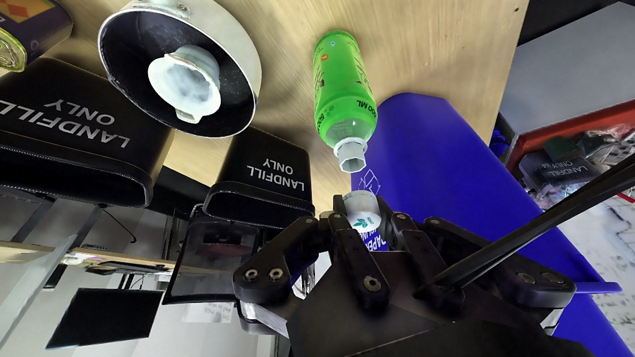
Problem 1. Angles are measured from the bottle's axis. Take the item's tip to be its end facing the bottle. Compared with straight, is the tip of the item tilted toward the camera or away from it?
The tip is tilted 13° away from the camera.
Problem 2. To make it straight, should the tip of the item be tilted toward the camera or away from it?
The tip should be tilted 13° toward the camera.
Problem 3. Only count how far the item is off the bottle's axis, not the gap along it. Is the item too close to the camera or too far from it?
Too far
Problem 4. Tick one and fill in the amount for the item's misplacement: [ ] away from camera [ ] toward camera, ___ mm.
Away from camera, 5.9 mm
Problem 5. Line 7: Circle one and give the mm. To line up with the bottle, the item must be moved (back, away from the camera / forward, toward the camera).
Forward, toward the camera, 5.9 mm
